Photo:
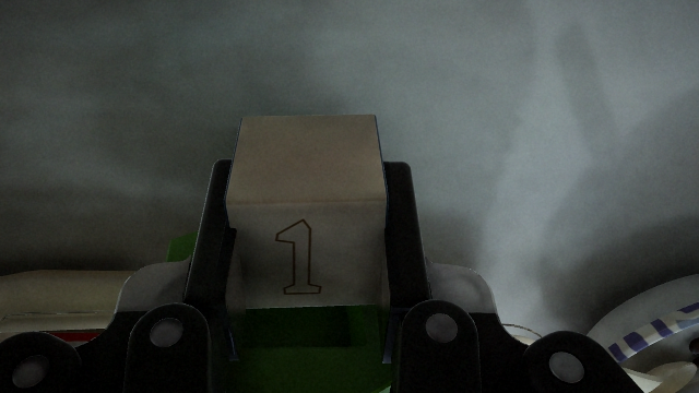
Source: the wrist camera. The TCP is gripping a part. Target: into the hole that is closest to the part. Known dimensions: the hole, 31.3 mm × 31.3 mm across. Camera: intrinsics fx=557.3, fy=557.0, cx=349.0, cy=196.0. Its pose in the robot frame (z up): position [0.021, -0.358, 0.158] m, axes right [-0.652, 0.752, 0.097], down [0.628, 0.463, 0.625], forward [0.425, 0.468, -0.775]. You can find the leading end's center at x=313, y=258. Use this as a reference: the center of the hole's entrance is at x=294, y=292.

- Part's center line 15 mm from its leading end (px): x=310, y=209
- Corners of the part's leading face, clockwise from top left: x=254, y=217, x=372, y=214, x=383, y=306, x=242, y=310

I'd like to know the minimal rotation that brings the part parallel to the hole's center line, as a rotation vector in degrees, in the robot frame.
[0, 0, -7]

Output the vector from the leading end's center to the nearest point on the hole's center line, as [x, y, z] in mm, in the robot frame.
[2.1, -3.2, 2.2]
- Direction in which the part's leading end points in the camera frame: [0.00, 0.78, 0.63]

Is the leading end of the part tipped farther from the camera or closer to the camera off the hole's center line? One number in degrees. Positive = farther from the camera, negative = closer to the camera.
1

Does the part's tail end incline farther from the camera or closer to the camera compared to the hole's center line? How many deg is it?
1° closer
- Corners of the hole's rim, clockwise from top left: x=232, y=246, x=352, y=248, x=367, y=346, x=223, y=348
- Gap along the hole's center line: 10 mm

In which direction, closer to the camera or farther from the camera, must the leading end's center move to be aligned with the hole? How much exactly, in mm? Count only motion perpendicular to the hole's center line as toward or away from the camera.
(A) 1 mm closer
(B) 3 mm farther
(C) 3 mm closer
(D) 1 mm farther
C

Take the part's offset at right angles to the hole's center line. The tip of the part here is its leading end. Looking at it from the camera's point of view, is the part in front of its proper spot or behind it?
behind

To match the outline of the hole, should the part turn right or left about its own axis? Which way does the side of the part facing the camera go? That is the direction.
Right

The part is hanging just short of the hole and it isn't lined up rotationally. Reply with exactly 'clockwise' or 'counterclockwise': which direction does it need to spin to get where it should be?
counterclockwise

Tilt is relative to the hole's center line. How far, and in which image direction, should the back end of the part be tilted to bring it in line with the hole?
7° to the right

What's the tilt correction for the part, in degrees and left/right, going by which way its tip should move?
7° left

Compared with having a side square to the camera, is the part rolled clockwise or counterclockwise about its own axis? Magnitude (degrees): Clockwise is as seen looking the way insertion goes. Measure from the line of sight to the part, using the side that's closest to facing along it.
3° clockwise
